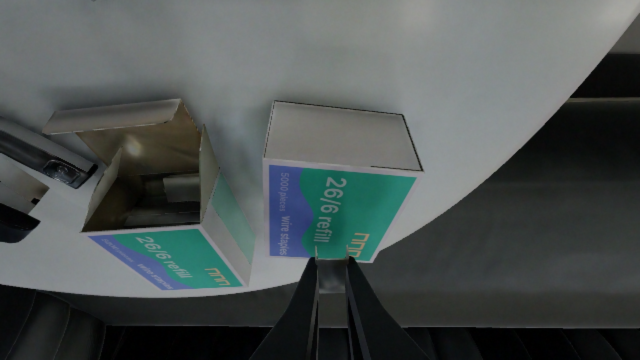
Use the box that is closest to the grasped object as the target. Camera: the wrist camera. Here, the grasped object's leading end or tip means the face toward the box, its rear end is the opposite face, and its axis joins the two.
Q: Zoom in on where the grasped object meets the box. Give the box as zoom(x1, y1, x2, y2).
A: zoom(190, 30, 490, 330)
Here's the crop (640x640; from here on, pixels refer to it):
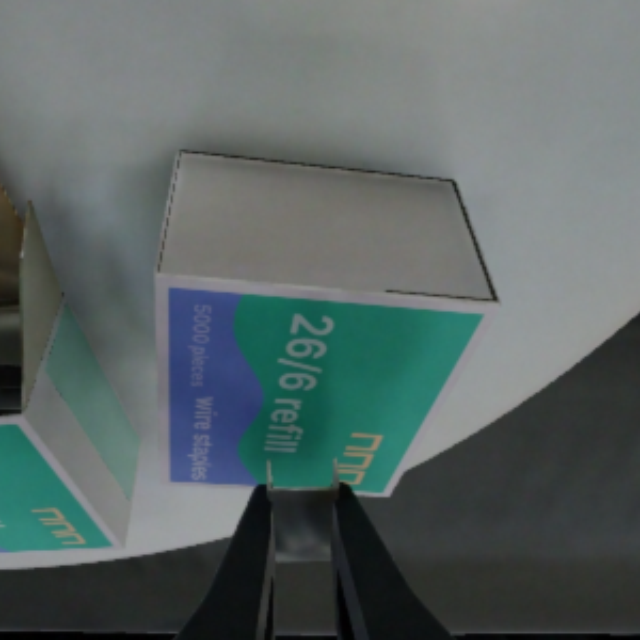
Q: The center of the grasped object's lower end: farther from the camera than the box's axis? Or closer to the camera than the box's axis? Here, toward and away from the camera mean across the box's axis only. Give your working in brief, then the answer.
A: Leading end at (301, 499), box at (299, 412)
Gap along the axis ≈ 10.6 mm
Pushed straight on, it lands at (300, 451)
Its miss has a component of 38.8 px farther from the camera
Scale that way ≈ 2.69 px/mm
Offset = 38.8 / 2.69 = 14.4 mm
Answer: Farther
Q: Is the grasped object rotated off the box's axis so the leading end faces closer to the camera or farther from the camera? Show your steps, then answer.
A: Leading end at (301, 499)
10 mm back along its center line: (304, 550)
If it were straight, that would be at (303, 551)
The difference has a component of 0.6 px closer to the camera
At about 2.1 px/mm, that's 0.6 / 2.1 = 0.3 mm
Its rear end leans asin(0.3 / 10) = 2° that way, so its leading end points farther from the camera
Answer: Farther
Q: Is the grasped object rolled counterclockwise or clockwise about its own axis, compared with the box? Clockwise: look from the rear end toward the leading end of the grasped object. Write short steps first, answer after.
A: Across its leading end, its midline runs from (270, 500) to (333, 498)
Matched to the box, that would run from (270, 498) to (333, 501)
So it's rolled about 9° counterclockwise
Answer: Counterclockwise
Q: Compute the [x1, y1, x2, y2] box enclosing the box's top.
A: [151, 273, 505, 498]
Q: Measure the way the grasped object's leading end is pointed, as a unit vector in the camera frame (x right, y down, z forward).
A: [-0.01, -0.72, 0.70]
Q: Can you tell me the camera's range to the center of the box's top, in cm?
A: 11.4 cm
